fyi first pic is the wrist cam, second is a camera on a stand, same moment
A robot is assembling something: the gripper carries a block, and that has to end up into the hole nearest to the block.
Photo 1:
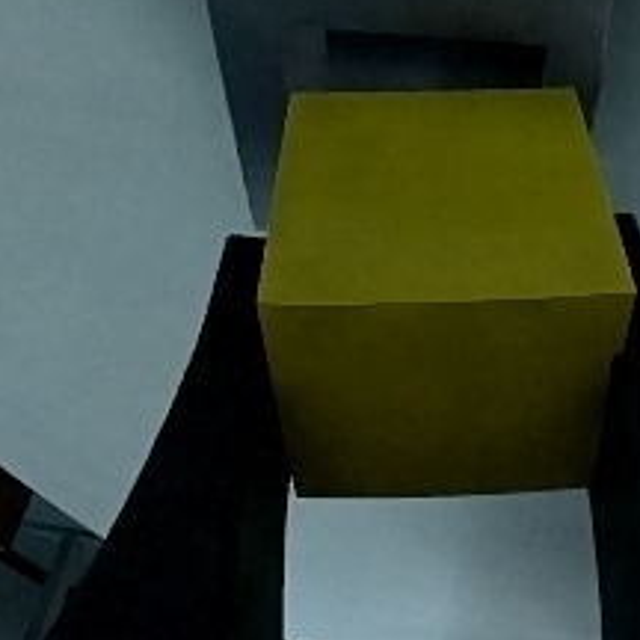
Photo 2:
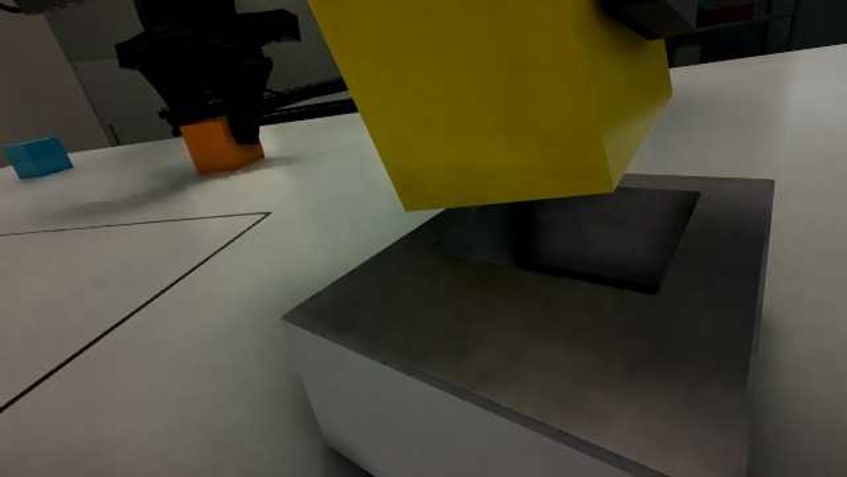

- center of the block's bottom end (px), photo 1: (432, 200)
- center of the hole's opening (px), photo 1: (412, 135)
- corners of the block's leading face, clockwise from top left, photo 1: (290, 92), (574, 86), (551, 286), (312, 292)
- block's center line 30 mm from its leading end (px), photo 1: (442, 351)
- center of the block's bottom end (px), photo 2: (537, 154)
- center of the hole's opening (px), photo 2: (564, 220)
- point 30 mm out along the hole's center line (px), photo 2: (560, 58)
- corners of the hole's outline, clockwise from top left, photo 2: (422, 249), (517, 181), (701, 191), (656, 295)
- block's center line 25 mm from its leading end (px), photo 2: (496, 21)
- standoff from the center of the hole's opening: 13.1 mm
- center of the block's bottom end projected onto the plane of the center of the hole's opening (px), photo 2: (540, 216)
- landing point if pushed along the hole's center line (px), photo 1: (444, 140)

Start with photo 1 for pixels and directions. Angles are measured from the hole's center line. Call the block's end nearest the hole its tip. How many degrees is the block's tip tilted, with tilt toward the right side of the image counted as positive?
-9°

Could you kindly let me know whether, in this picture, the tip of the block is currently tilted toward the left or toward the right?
The tip is tilted toward the left.

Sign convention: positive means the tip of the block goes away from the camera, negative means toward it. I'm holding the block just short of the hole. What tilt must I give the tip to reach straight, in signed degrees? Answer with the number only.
-10

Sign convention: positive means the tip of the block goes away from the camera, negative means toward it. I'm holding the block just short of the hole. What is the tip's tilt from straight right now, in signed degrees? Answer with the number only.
10

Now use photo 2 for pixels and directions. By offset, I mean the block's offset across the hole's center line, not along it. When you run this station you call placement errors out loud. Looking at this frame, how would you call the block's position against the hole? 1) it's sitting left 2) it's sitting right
1

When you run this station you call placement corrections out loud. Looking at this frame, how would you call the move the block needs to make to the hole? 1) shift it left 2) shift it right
2

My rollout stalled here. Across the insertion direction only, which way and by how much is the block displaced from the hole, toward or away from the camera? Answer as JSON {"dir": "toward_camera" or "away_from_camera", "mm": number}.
{"dir": "away_from_camera", "mm": 2.6}
